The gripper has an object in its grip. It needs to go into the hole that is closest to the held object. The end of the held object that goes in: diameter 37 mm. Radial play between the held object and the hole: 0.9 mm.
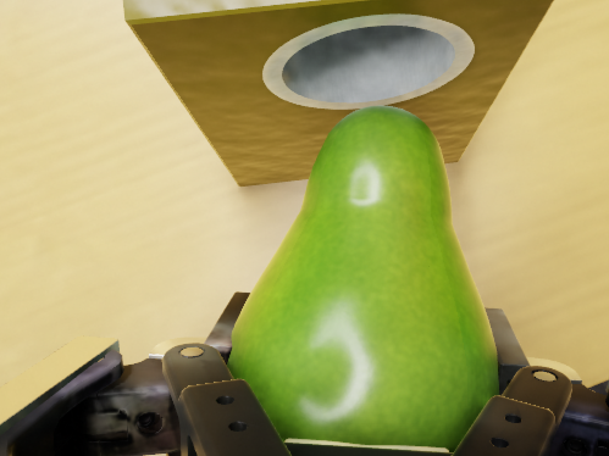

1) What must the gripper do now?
Tilt the object's tail end 12 degrees right and 2 degrees to the near side, pivoting on its leading end. Shift the object 3 mm left and 16 mm to the near side. Then slide it straight in.
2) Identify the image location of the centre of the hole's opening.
(368, 69)
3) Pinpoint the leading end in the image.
(385, 110)
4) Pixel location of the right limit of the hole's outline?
(455, 56)
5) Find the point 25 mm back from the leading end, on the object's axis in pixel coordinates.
(376, 210)
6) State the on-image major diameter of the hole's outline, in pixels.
175
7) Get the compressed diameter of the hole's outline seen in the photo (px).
74
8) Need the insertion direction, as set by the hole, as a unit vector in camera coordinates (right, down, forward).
[-0.12, -0.99, 0.07]
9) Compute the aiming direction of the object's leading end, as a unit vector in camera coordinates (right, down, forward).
[0.09, -1.00, 0.01]
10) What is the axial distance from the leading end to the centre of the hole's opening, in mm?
4
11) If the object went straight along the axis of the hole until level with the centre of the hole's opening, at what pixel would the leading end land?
(383, 94)
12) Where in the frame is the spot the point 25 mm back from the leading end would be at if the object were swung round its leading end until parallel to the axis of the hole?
(398, 209)
